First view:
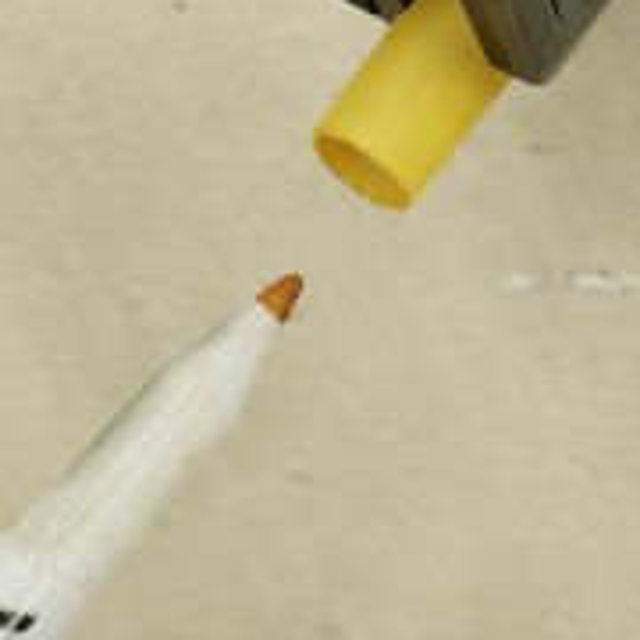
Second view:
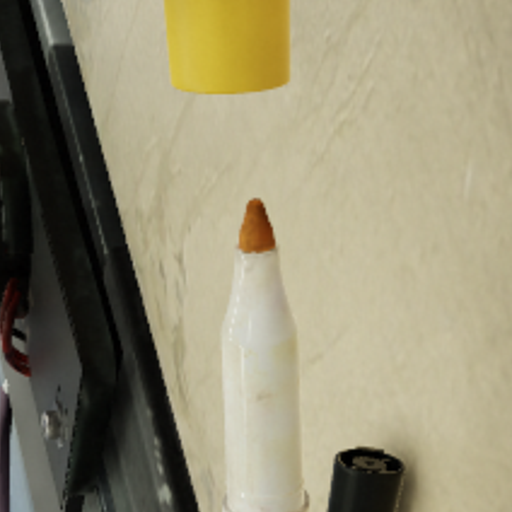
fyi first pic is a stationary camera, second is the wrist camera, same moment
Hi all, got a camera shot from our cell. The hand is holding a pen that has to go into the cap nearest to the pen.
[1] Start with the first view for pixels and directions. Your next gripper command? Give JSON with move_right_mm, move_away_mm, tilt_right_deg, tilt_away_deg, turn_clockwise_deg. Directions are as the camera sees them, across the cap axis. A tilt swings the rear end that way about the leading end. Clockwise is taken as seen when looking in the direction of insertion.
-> {"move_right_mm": -1.4, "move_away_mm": -1.2, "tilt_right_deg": 3, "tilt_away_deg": -2, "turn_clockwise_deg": 0}

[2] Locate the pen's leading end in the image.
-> (299, 276)

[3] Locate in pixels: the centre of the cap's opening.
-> (359, 171)

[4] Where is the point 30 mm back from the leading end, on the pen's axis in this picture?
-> (72, 539)

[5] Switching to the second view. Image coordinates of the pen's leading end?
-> (255, 199)

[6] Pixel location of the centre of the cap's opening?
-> (231, 82)

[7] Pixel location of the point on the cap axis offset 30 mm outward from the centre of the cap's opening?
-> (247, 390)

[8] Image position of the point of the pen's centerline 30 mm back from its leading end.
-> (265, 471)

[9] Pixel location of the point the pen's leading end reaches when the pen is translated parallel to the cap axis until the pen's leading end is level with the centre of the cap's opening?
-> (250, 82)

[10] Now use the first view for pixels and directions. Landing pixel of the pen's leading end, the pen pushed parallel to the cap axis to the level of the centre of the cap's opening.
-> (369, 184)

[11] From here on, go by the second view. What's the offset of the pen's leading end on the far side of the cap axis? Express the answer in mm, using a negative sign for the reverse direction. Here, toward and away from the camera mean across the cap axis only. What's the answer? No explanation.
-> -0.5
